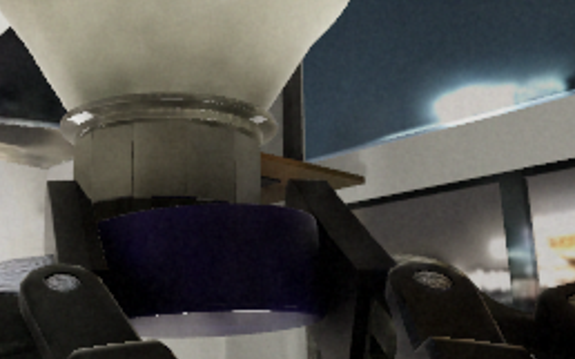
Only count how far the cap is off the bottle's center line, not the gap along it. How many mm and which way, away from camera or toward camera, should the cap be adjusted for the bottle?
6.1 mm away from the camera.

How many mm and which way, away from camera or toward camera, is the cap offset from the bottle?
6.1 mm toward the camera.

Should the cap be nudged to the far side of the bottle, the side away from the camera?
Yes

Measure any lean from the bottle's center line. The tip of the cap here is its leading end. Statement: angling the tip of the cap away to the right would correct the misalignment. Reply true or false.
true

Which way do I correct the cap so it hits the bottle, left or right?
left

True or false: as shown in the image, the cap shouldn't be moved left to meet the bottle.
False

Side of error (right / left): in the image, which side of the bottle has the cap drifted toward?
Right
